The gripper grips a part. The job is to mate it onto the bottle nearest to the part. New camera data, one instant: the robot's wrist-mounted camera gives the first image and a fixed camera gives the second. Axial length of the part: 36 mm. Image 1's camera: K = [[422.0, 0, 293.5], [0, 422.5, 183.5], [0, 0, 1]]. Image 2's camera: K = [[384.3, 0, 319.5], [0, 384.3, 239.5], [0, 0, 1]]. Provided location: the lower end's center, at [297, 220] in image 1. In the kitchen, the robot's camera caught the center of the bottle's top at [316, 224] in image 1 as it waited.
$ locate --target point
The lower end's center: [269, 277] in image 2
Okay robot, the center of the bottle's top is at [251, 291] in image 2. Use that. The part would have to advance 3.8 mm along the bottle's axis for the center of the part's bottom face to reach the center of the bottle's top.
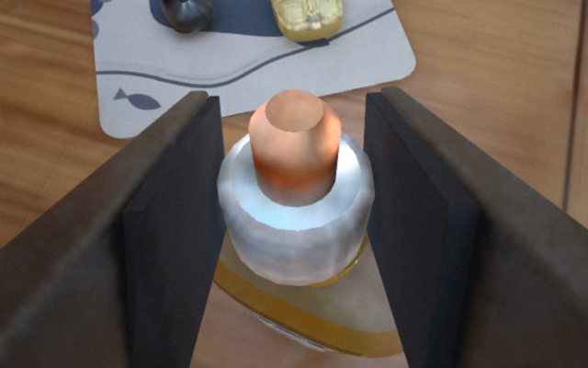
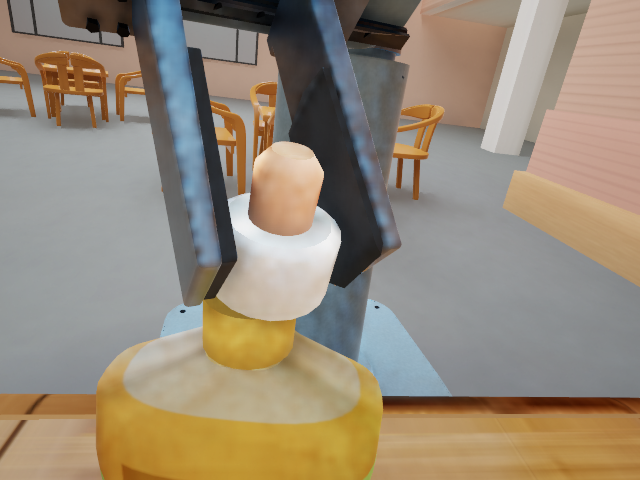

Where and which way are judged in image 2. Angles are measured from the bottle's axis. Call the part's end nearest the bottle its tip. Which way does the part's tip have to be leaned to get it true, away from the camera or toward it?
Toward
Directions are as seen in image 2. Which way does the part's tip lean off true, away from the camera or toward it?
Away
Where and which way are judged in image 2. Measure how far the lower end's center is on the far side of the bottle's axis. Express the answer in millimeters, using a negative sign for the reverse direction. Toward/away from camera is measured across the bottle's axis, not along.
+1.6
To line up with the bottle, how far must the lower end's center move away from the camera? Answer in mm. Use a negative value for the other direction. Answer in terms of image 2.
-1.6
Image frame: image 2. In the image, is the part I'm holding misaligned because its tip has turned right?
No
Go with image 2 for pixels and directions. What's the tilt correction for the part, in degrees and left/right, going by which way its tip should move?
4° right
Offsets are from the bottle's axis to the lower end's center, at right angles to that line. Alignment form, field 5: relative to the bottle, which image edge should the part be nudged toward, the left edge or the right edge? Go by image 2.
Left edge
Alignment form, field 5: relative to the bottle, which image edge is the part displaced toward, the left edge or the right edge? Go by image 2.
Right edge
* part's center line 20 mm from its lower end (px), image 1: [295, 169]
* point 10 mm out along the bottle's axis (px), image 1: [318, 212]
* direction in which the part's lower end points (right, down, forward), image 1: [0.02, 0.56, 0.83]
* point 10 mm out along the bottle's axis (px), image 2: [254, 257]
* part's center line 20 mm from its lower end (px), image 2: [281, 213]
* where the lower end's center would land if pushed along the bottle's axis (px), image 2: [268, 289]
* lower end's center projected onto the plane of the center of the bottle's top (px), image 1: [297, 225]
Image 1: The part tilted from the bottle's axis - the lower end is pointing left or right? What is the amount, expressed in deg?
1° right
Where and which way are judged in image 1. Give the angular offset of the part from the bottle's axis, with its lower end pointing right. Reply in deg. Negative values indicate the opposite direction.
+1
